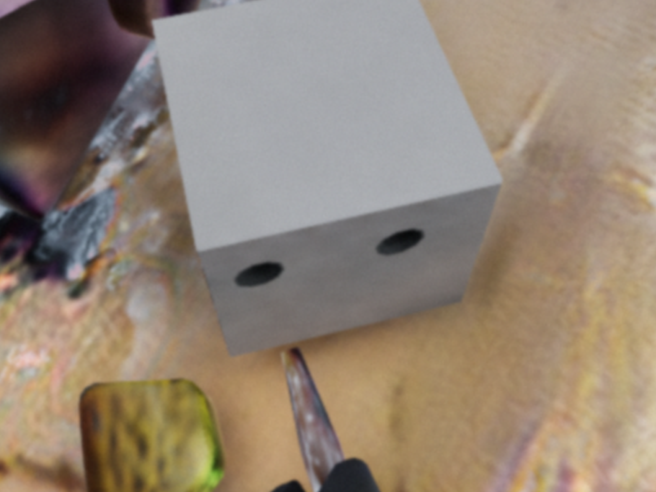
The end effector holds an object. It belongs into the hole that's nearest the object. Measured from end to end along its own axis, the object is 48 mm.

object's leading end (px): (290, 350)
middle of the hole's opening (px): (259, 274)
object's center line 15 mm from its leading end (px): (322, 454)
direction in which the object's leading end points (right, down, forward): [-0.29, -0.83, 0.47]
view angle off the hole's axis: 62 deg
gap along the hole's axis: 14 mm
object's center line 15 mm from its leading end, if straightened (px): (316, 454)
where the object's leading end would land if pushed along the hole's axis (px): (269, 265)
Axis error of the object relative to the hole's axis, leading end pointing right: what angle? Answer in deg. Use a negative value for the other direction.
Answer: -3
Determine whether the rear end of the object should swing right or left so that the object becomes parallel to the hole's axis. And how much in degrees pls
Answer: left, 3 deg
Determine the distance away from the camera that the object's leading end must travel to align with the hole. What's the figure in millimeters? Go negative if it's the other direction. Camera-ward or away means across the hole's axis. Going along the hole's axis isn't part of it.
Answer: 2
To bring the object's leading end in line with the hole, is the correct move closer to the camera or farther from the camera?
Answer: farther
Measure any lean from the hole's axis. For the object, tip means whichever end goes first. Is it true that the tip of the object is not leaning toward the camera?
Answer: No
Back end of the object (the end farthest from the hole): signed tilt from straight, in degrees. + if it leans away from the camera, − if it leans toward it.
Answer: 3°
